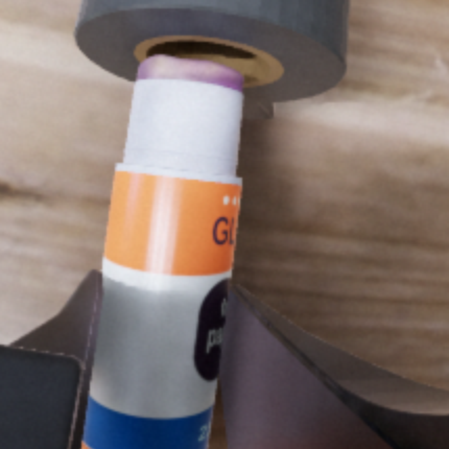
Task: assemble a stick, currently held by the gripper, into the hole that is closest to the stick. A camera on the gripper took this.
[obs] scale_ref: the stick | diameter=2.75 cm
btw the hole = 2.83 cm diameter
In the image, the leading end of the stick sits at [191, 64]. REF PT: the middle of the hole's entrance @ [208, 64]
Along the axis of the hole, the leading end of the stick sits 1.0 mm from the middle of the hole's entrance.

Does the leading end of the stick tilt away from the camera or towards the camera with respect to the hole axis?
towards
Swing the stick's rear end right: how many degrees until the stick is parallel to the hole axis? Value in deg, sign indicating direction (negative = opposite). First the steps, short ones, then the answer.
Leading end at [191, 64]
50 mm back along its center line: [164, 287]
If it were straight, that would be at [156, 289]
The difference has a component of 7.3 px right
At about 4.79 px/mm, that's 7.3 / 4.79 = 1.5 mm
Its rear end leans asin(1.5 / 50) = 2° that way, so its leading end points left
Final answer: -2
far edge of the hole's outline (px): [205, 82]
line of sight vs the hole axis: 71°
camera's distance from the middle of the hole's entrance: 15.1 cm
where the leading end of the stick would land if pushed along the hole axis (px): [192, 60]
